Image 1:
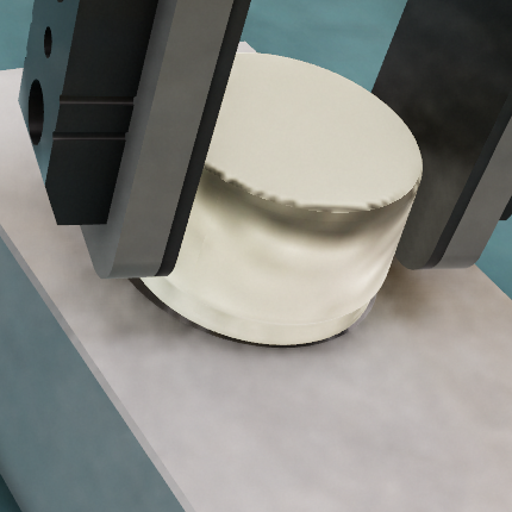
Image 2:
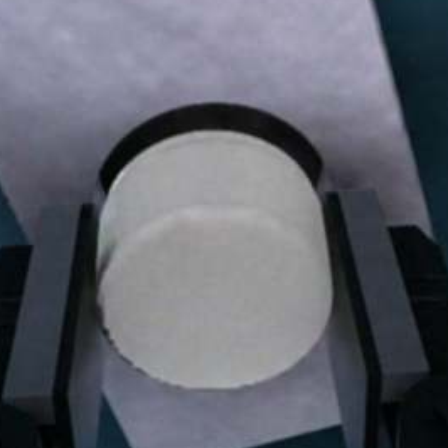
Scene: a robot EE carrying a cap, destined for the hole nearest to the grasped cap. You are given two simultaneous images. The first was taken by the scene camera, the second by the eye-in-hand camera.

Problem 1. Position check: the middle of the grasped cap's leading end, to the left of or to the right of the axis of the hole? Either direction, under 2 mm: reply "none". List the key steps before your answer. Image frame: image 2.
Leading end at (212, 220), hole at (213, 205)
Gap along the axis ≈ 0.6 mm
Pushed straight in, it lands at (211, 217)
Its miss has a component of 2.4 px left
Scale that way ≈ 7.15 px/mm
Offset = 2.4 / 7.15 = 0.3 mm
Answer: none
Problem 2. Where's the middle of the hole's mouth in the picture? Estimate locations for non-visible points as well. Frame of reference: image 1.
(244, 245)
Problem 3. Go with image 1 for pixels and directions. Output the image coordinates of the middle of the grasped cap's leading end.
(248, 254)
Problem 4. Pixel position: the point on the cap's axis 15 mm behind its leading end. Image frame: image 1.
(283, 151)
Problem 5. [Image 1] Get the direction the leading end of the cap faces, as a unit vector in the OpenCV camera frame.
[-0.24, 0.78, 0.57]
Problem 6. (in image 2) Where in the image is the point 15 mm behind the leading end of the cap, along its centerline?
(214, 287)
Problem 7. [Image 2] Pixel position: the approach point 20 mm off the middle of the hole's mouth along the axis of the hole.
(218, 297)
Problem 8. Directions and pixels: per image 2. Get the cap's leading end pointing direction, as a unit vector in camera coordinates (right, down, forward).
[-0.08, -0.50, 0.86]
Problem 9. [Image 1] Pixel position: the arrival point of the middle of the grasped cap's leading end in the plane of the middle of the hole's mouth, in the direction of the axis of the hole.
(247, 257)
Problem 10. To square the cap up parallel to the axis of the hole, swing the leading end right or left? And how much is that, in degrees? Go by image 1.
left, 1 deg
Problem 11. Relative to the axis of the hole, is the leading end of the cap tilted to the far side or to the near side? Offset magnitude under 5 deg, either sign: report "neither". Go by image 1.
neither
